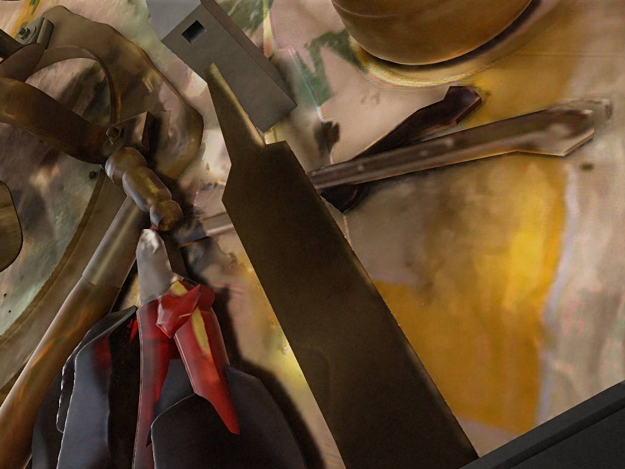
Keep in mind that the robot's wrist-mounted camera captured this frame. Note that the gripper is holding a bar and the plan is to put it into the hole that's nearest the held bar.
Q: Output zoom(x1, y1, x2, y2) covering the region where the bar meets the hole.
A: zoom(110, 0, 270, 160)
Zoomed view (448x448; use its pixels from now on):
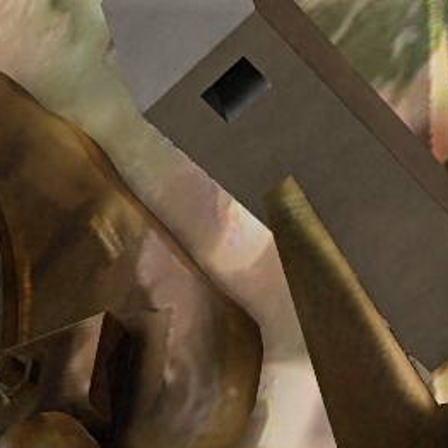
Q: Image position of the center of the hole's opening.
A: [236, 90]
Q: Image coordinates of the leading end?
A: [284, 197]
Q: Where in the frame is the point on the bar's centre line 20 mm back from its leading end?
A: [326, 287]
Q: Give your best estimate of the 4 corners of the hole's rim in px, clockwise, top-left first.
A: [199, 96], [243, 55], [272, 85], [229, 124]
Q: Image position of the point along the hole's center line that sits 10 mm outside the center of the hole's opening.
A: [253, 130]
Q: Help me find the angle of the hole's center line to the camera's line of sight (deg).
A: 31
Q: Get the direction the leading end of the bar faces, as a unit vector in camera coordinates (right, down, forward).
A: [-0.37, -0.73, 0.57]
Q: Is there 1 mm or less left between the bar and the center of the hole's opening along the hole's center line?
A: No
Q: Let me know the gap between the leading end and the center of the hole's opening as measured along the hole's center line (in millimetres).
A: 19
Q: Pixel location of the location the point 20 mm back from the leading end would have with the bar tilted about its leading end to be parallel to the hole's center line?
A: [325, 290]
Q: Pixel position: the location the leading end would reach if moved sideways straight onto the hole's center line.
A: [269, 168]
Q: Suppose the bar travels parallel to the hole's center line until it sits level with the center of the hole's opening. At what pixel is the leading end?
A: [251, 119]
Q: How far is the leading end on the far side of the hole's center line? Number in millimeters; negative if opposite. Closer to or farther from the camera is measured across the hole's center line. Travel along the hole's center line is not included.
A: 5
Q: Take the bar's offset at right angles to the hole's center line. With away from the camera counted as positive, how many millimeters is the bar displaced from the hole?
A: 5 mm
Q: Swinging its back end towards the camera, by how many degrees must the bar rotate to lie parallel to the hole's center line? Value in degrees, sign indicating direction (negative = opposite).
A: -1
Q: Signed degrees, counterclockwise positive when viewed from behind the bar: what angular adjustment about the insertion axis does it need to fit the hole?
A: +10
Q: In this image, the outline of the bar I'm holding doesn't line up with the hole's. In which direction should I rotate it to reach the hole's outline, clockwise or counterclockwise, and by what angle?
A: Counterclockwise, 10°.
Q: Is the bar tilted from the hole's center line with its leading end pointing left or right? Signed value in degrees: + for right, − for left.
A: -1
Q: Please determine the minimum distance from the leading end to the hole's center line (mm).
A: 5
